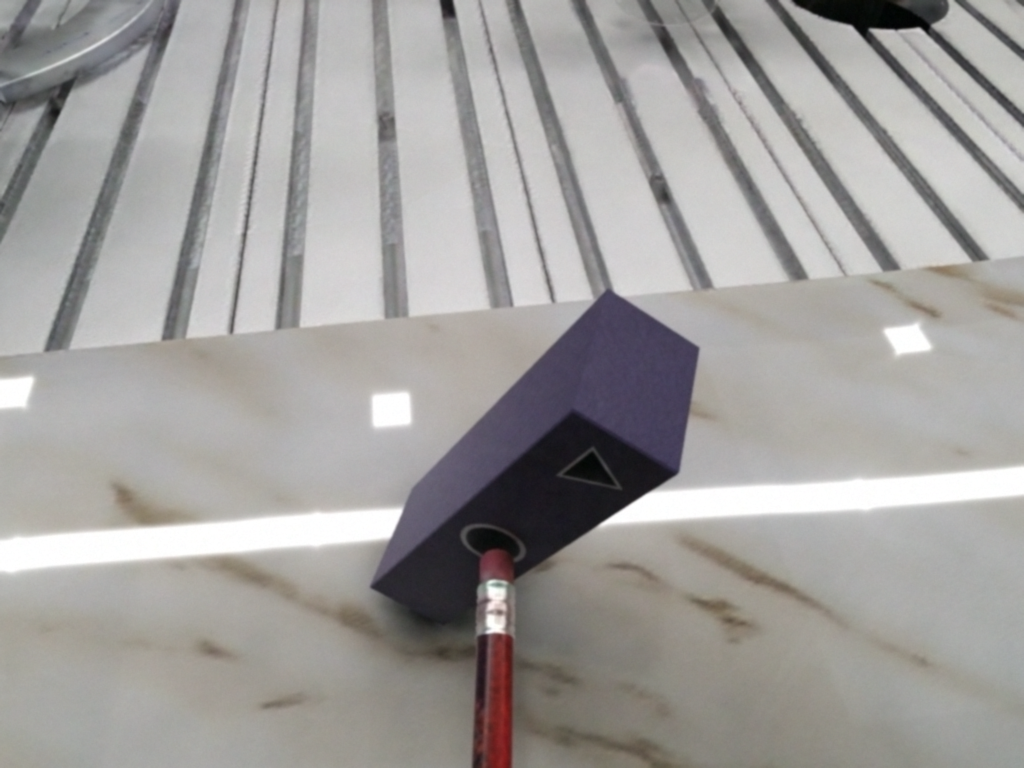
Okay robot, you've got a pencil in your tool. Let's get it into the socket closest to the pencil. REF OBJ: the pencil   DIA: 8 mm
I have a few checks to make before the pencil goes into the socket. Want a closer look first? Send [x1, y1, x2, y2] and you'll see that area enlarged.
[370, 440, 610, 680]
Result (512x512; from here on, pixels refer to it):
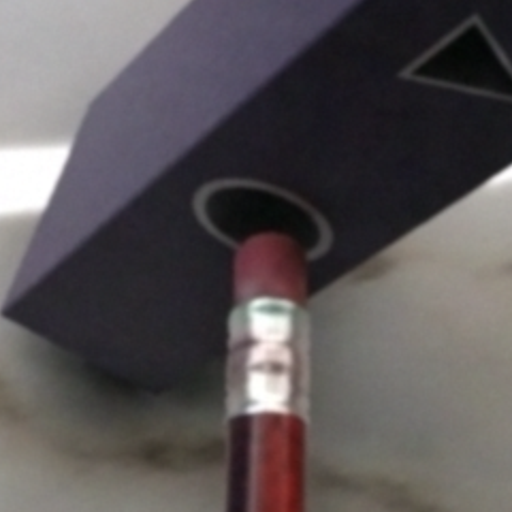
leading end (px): [271, 247]
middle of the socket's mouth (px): [262, 221]
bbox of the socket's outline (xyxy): [204, 186, 320, 255]
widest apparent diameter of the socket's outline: 122 px
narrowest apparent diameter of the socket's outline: 61 px
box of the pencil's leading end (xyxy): [236, 229, 306, 265]
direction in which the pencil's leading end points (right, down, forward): [0.01, -0.74, 0.67]
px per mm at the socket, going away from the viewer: 4.8
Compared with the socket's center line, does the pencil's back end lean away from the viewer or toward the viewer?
toward
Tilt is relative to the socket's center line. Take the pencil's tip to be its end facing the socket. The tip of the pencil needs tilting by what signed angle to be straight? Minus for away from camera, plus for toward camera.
+3°
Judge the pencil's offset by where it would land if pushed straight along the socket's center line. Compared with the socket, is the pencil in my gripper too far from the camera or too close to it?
It's too close to the camera.
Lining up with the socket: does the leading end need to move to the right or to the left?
left
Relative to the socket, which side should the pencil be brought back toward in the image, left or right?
Left
